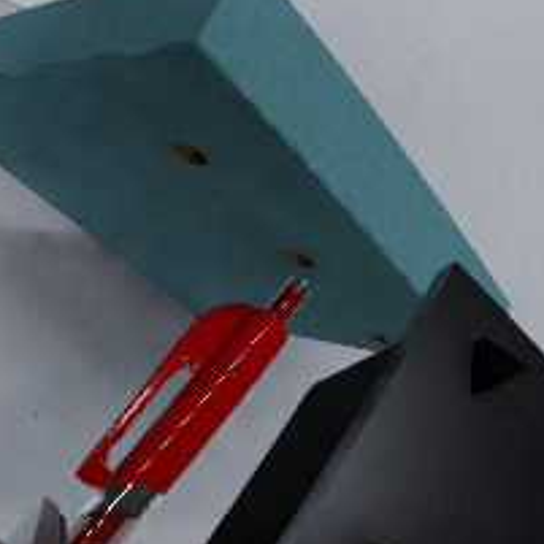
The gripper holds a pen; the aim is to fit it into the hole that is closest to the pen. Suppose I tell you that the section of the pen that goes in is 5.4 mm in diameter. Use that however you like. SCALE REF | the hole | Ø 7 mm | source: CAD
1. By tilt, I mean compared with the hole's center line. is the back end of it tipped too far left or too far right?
left
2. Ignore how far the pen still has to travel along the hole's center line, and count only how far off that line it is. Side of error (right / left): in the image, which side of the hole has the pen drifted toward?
Right
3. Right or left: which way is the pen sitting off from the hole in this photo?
right
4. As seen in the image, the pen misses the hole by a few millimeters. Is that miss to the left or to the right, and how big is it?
To the right, 3 mm
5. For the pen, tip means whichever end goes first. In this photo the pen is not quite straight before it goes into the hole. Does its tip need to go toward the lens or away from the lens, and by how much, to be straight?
Toward the lens, 6.8°
